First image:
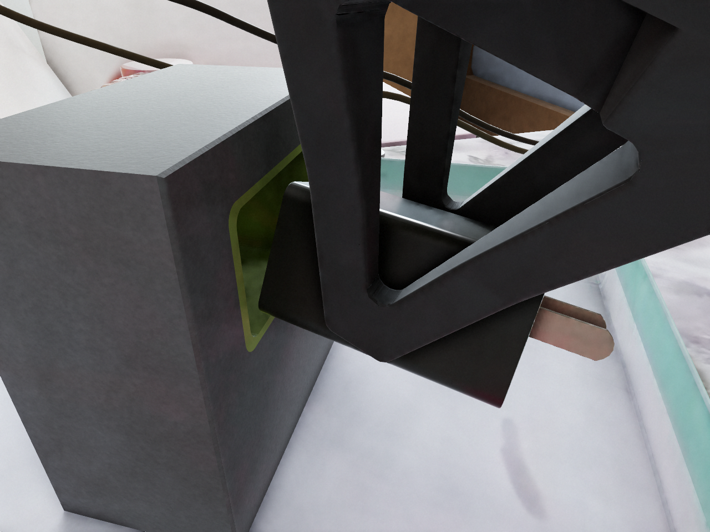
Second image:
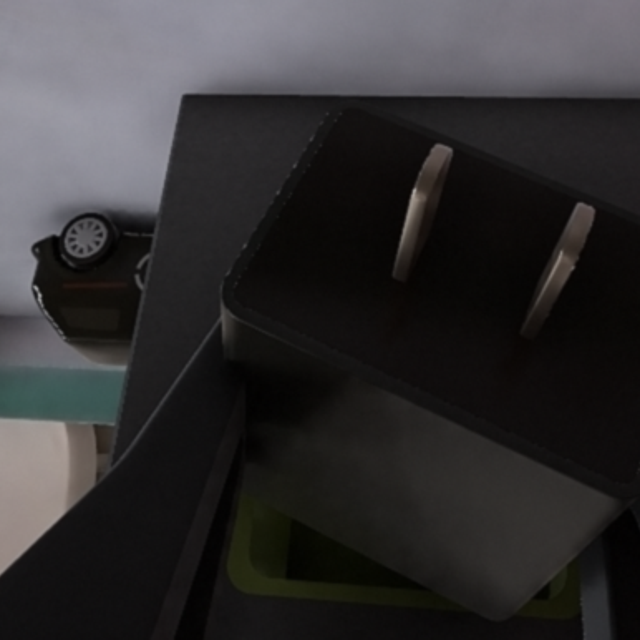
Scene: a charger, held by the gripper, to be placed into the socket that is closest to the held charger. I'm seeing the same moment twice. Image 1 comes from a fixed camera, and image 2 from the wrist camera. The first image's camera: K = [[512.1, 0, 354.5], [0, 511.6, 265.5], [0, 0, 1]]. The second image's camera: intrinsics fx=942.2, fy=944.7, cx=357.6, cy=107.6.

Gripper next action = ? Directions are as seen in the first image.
Swing the charger's back end 12 degrees up in the image and 5 degrees farther from the camera, pivoting on its leading end. Turn it 20 degrees counterclockwise, as seen from its back end. Then guide it straight in.
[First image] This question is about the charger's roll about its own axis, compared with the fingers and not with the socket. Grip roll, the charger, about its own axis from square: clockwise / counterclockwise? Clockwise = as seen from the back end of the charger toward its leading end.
clockwise
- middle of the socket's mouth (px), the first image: (282,236)
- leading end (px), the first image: (311,239)
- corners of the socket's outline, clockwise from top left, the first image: (234,213), (308,145), (313,250), (252,343)
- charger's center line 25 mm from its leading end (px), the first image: (409,274)
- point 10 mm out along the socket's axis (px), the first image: (322,240)
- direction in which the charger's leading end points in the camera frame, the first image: [-0.90, -0.32, 0.28]
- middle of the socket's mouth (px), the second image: (408,467)
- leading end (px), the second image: (403,454)
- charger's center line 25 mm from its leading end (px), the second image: (429,383)
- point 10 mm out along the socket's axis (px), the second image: (404,453)
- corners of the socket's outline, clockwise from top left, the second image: (273,353), (560,366), (567,601), (245,576)
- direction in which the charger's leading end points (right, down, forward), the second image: [-0.09, 0.62, 0.78]
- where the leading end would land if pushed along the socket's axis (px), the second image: (406,464)
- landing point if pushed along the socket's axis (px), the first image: (283,236)
